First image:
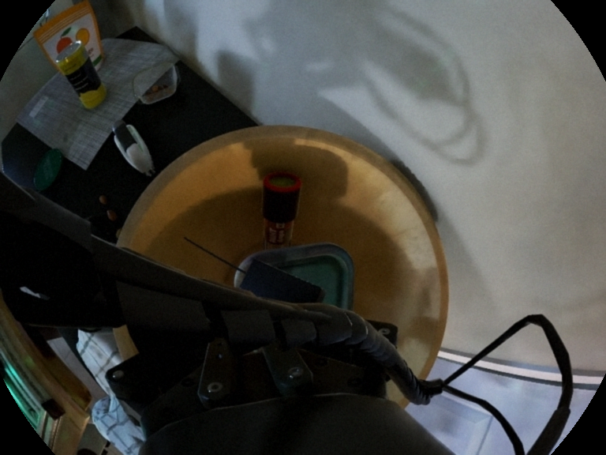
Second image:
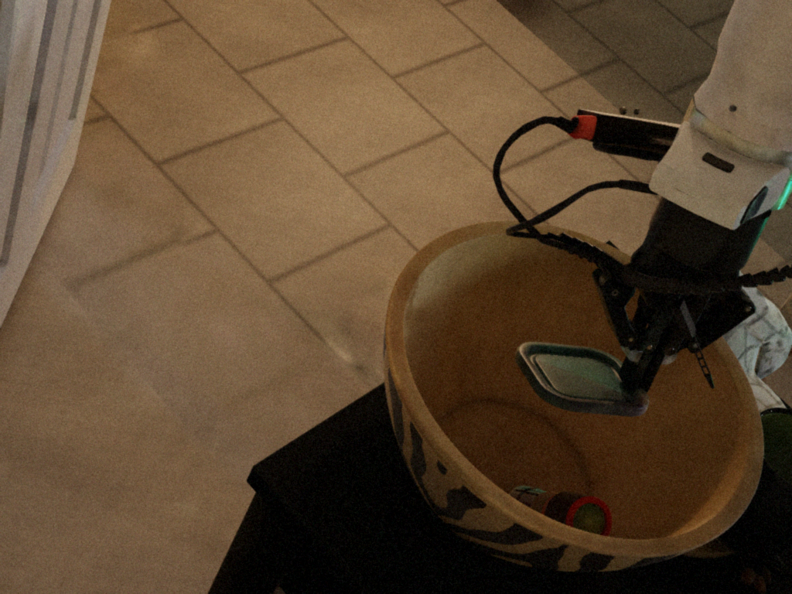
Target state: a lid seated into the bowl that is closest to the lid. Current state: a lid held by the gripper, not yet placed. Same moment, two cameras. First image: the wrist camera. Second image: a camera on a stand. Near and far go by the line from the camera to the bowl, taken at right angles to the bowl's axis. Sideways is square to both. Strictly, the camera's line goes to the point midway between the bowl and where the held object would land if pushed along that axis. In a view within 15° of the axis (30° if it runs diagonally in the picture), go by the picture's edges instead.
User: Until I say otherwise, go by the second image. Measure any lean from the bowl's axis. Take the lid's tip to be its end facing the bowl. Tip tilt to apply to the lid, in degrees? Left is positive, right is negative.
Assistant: +15°
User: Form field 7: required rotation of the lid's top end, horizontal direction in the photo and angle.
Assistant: Right, 15°
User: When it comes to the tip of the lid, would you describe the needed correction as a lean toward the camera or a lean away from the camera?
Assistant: Away
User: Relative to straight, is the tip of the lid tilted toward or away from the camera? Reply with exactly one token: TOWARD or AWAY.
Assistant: TOWARD
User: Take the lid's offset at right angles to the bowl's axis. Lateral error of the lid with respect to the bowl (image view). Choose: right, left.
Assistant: Right
